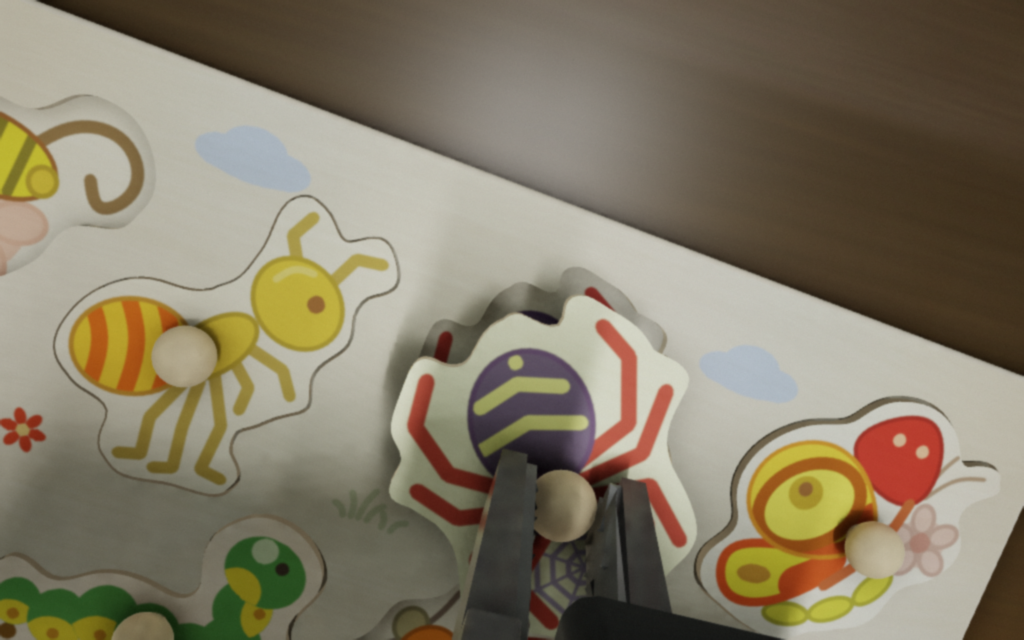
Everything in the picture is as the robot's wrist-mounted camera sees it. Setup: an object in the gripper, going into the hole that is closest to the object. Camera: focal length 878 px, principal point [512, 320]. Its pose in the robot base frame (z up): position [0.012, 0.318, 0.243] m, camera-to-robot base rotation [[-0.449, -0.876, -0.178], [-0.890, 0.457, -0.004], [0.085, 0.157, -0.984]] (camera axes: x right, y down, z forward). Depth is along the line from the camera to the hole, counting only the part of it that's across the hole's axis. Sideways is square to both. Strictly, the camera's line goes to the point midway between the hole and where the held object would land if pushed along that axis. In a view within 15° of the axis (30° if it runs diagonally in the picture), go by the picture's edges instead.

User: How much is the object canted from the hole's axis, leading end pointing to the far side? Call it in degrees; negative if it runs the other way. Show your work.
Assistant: Leading end at [551, 466]
10 mm back along its center line: [557, 481]
If it were straight, that would be at [558, 484]
The difference has a component of 2.9 px to the near side
At about 5.34 px/mm, that's 2.9 / 5.34 = 0.5 mm
Its tail end leans asin(0.5 / 10) = 3° that way, so its leading end points to the far side
Answer: +3

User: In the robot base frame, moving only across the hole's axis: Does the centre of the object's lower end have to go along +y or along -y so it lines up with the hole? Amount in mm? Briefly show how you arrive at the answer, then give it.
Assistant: Move right ≈ 4.2 mm, along [-0.06, -1.00, 0.00]
Move to the far side ≈ 0.0 mm, along [-1.00, 0.06, 0.00]
y: 4.2 × -1.0 + 0.0 × 0.06 = -4.2 mm
Answer: 4.2 mm -y

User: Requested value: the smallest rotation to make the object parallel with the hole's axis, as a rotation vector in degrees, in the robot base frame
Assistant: [0, -3, 0]

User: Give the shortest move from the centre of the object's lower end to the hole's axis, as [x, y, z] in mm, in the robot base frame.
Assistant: [-0.3, -4.2, 0.0]

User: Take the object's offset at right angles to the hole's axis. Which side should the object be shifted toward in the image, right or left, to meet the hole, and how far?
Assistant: Right, 4.2 mm

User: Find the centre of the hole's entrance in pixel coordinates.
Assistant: [551, 415]

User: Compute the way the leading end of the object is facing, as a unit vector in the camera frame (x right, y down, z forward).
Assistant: [-0.06, -0.11, 0.99]

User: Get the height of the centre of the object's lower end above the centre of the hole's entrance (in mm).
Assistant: 29.8

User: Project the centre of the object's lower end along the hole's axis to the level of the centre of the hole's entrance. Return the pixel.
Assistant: [533, 423]

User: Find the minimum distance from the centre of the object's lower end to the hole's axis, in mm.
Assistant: 4.2
